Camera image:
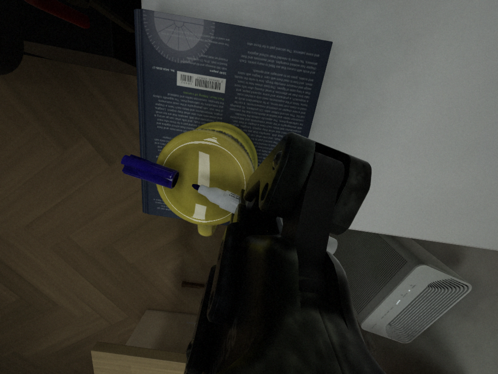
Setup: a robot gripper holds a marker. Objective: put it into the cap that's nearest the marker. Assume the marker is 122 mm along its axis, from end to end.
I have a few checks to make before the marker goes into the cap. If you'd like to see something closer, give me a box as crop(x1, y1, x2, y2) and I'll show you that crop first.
crop(140, 140, 240, 240)
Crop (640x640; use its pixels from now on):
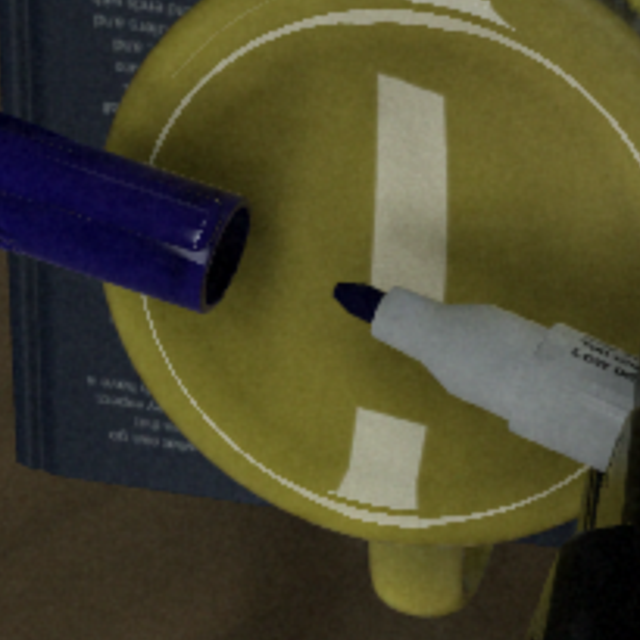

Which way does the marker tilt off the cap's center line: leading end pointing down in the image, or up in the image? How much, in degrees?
Up, 5°

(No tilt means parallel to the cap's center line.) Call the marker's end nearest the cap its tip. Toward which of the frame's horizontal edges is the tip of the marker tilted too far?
Toward the top edge

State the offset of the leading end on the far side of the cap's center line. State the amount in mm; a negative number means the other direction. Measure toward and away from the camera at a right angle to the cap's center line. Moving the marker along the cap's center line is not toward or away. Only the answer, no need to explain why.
1.6

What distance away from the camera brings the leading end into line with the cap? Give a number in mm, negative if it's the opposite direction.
-1.6

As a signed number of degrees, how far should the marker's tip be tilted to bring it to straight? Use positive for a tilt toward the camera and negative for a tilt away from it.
+11°
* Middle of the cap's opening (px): (227, 256)
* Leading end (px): (333, 288)
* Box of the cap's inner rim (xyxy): [204, 206, 248, 305]
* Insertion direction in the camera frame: [-0.94, -0.32, -0.12]
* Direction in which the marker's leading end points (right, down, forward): [-0.92, -0.39, 0.08]
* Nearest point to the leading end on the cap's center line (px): (330, 290)
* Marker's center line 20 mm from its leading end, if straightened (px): (483, 338)
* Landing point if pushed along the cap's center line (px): (231, 254)
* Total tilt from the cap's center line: 13°
